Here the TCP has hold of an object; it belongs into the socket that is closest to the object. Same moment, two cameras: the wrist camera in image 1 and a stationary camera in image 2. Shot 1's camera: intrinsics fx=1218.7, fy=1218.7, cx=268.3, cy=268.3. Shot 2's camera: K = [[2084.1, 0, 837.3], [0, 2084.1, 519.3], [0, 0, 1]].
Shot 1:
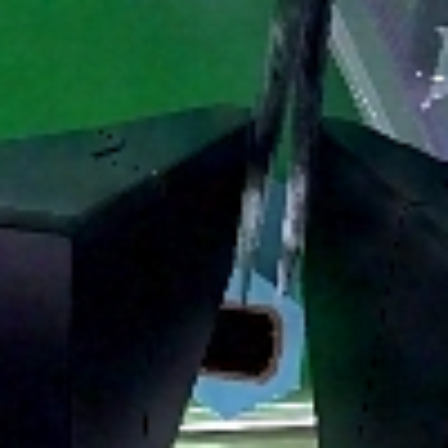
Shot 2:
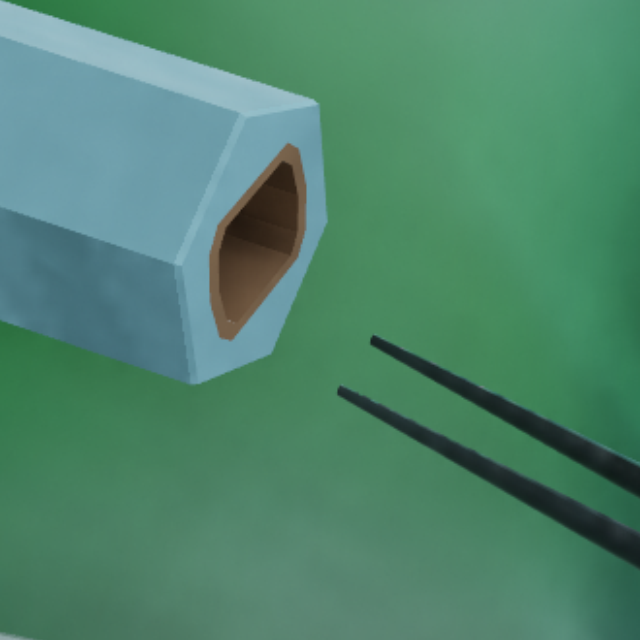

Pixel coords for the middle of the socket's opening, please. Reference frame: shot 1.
(234, 341)
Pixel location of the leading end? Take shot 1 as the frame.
(260, 303)
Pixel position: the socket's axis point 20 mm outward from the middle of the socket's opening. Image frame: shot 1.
(232, 345)
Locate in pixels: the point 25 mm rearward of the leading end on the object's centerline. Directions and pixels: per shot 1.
(266, 259)
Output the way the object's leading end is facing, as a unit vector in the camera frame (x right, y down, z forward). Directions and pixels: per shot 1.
[-0.04, 0.28, 0.96]
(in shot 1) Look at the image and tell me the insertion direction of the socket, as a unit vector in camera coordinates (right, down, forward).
[-0.01, 0.03, 1.00]
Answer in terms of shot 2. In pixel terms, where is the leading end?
(355, 364)
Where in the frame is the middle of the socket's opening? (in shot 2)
(259, 242)
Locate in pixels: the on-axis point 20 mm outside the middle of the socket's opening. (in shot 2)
(470, 311)
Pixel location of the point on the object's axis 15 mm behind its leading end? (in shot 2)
(506, 444)
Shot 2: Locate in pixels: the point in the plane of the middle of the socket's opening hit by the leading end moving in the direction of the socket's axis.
(245, 327)
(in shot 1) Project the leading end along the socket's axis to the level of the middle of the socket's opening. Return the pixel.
(260, 303)
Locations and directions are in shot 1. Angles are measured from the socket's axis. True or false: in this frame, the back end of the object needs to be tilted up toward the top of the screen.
False
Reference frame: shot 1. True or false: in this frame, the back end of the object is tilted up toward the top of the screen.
True
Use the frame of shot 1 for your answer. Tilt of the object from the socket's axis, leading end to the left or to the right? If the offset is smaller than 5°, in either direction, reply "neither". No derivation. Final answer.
neither
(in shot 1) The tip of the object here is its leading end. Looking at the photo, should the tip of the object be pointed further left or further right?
It should be pointed further right.
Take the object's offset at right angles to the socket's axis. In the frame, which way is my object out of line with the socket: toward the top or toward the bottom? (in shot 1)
top
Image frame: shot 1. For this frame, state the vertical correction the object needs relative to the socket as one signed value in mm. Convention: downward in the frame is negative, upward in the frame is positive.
-7 mm
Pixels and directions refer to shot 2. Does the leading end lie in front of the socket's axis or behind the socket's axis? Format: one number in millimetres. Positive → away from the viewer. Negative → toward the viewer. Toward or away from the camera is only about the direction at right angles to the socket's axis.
3
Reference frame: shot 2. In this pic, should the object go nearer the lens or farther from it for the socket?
Nearer
